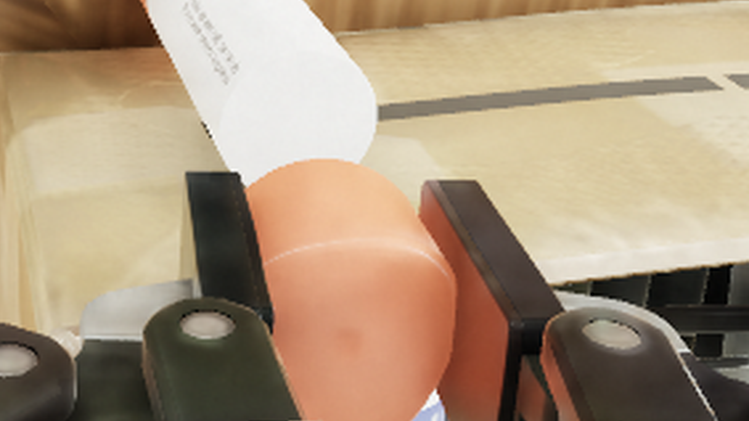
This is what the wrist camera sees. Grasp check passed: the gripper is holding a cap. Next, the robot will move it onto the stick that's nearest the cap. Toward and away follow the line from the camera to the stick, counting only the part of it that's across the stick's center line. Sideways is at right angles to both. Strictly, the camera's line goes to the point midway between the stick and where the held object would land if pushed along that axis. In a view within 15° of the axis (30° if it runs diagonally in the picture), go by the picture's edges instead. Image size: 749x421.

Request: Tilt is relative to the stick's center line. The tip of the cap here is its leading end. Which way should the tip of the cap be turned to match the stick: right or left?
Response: Left
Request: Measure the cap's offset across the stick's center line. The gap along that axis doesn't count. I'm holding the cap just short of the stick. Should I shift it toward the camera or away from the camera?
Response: I should shift it away from the camera.
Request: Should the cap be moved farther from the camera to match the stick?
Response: Yes
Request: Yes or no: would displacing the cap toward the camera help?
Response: No
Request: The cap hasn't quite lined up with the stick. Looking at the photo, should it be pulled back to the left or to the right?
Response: It should be pulled back to the right.
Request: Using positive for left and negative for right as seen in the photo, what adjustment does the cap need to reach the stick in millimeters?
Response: -8 mm
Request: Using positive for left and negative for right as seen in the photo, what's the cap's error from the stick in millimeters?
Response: +8 mm
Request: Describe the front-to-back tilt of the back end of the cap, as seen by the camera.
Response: Leaning toward the camera
